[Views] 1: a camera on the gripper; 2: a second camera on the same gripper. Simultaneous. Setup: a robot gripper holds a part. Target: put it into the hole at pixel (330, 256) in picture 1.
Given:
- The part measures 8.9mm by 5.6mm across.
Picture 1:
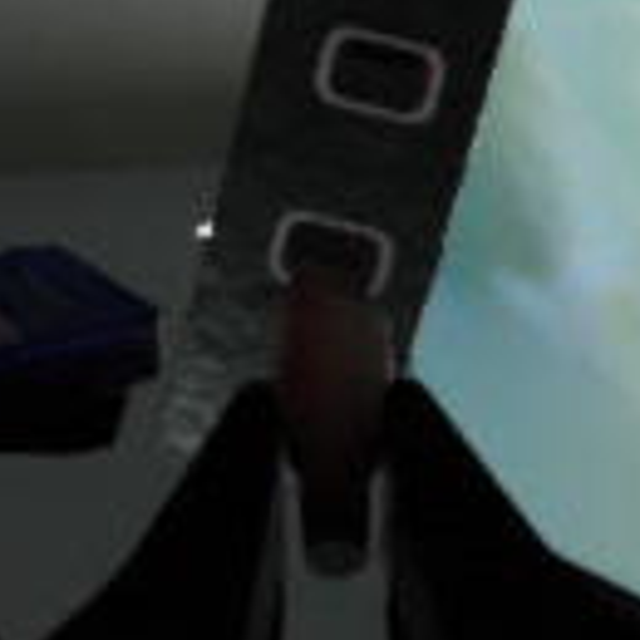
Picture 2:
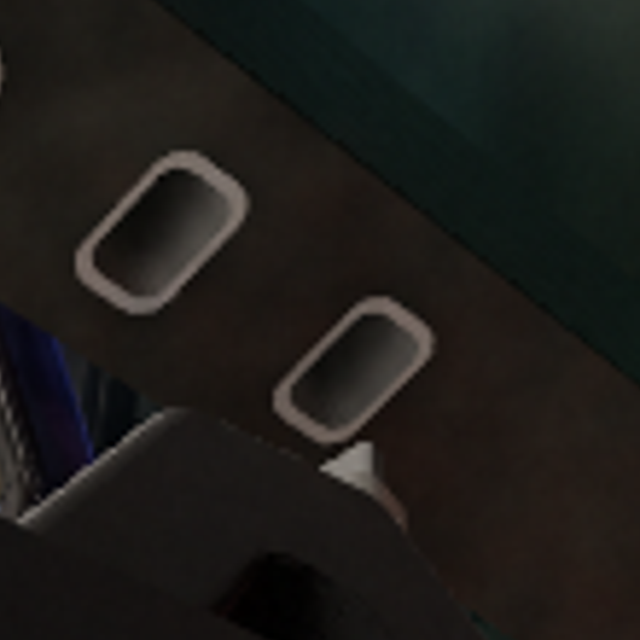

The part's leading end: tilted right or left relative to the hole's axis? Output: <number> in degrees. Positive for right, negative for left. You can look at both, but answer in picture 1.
-8

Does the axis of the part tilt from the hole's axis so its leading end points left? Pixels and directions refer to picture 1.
Yes
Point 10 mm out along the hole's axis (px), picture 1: (322, 294)
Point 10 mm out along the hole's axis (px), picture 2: (196, 310)
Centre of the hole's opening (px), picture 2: (161, 234)
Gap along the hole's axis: 22.5 mm
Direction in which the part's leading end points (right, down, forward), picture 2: [0.01, -0.58, 0.82]
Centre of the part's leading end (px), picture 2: (332, 471)
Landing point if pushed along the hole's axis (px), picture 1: (347, 186)

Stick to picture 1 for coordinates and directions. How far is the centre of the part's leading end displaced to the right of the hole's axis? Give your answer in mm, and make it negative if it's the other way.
0.2

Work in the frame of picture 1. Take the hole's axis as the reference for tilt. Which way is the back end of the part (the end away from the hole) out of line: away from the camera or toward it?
Away from the camera

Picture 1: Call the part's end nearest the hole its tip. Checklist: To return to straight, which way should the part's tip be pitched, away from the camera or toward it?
The tip should be pitched 15° away from the camera.

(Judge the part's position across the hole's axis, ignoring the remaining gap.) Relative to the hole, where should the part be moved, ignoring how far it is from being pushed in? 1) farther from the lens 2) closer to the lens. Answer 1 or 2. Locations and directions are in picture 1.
1

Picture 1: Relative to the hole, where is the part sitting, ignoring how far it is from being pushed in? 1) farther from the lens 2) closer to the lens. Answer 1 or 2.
2
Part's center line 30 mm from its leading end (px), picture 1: (335, 538)
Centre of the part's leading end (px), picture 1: (329, 270)
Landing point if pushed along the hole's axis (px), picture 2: (243, 288)

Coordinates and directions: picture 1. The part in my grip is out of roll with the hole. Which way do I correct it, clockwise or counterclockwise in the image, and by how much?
Counterclockwise, by 10°.

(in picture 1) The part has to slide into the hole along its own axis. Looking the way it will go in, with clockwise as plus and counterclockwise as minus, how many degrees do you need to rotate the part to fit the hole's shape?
-10°

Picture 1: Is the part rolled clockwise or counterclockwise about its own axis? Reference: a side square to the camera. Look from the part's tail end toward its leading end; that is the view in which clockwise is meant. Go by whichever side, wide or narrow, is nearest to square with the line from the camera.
Clockwise

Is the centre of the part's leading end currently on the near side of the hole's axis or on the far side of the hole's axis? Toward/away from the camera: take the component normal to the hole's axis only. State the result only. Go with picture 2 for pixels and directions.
Far side

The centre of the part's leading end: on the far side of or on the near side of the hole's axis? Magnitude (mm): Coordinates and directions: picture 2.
Far side, 6.8 mm
